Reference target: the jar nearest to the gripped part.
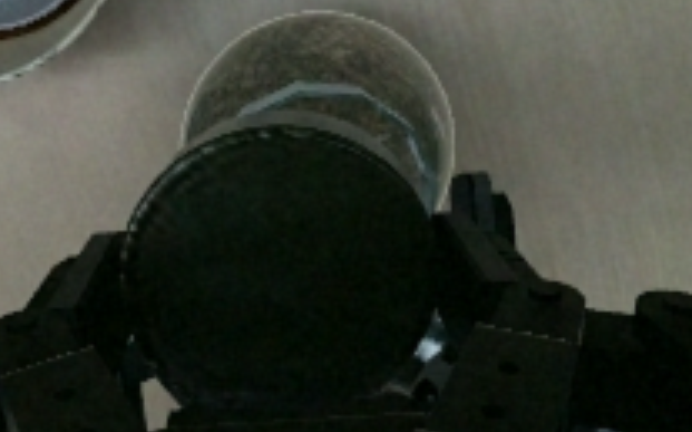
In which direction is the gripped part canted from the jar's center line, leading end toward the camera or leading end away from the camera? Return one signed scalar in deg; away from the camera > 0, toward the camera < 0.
0.0
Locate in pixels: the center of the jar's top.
x=320, y=207
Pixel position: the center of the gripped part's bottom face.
x=283, y=252
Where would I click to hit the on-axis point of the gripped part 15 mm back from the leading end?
x=285, y=280
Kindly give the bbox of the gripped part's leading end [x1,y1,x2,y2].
[136, 108, 428, 380]
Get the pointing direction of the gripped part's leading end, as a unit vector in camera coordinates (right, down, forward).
[-0.03, -0.28, 0.96]
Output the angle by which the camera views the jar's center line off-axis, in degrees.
19.8 degrees
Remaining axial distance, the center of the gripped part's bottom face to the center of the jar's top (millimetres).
Can't tell exactly at this size: about 7 to 26 mm. A closer look would help.
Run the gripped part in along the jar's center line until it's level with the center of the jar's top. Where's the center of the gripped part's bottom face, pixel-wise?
x=280, y=221
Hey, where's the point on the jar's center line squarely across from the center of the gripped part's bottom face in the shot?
x=328, y=237
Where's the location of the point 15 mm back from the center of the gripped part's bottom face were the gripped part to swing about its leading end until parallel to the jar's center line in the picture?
x=286, y=280
